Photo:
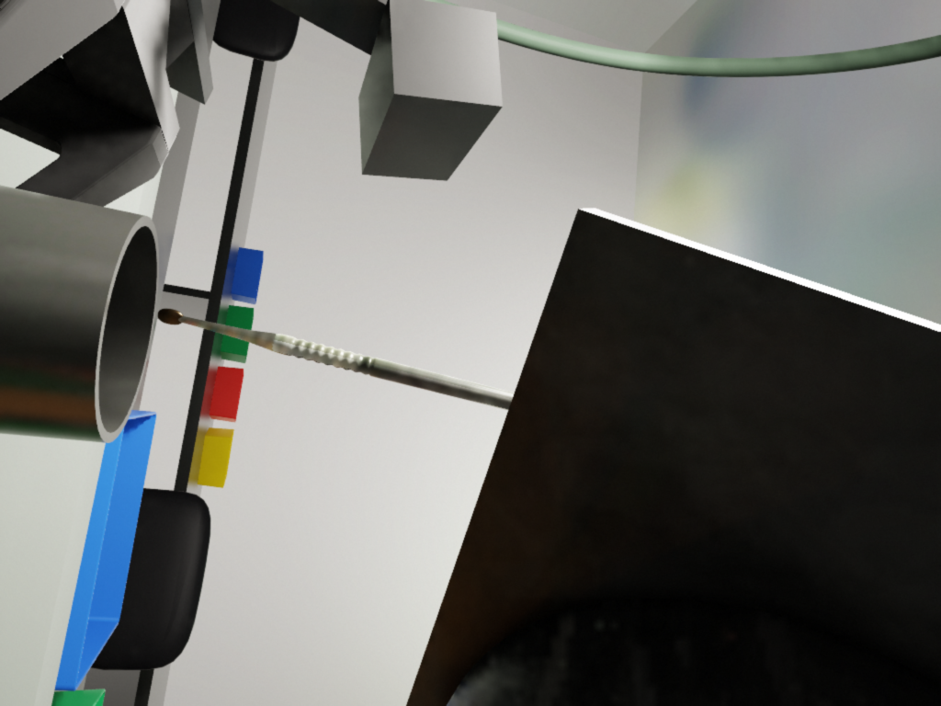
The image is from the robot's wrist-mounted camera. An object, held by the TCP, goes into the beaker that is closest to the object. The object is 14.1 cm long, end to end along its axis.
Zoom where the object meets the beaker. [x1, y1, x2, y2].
[0, 80, 460, 540]
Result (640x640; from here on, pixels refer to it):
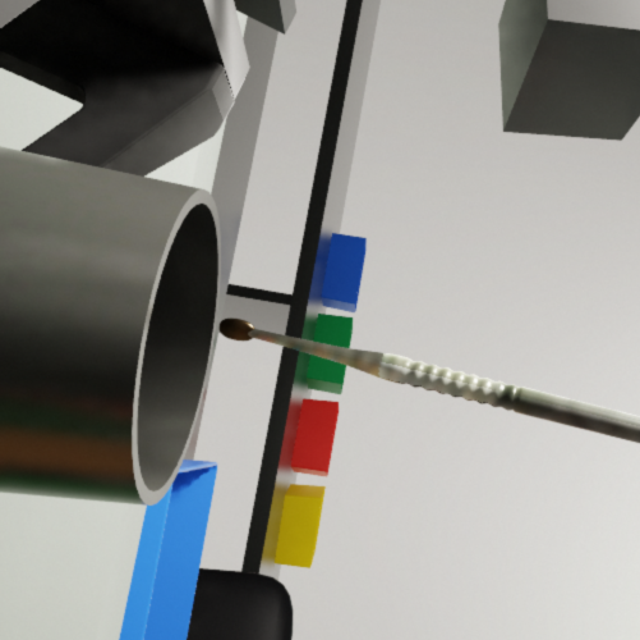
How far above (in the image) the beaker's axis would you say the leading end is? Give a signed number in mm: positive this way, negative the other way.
4.0
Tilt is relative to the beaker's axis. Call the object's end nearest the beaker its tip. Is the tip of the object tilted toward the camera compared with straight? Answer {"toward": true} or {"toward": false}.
{"toward": false}
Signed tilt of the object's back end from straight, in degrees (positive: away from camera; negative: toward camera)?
-10°
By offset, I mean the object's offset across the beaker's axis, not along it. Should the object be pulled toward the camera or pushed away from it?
pulled
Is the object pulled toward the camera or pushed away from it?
pushed
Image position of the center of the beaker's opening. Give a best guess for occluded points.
(182, 347)
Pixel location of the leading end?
(219, 325)
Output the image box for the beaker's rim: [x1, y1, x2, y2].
[136, 204, 217, 491]
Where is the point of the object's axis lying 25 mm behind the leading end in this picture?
(386, 367)
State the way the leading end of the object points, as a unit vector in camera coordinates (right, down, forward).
[-0.96, -0.25, -0.12]
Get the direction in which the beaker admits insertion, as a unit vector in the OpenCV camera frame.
[-0.94, -0.15, -0.30]
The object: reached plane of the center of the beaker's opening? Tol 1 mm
No
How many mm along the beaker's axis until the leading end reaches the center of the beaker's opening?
4.0 mm
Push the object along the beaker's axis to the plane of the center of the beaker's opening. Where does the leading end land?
(190, 320)
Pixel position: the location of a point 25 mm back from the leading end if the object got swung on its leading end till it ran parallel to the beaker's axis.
(391, 352)
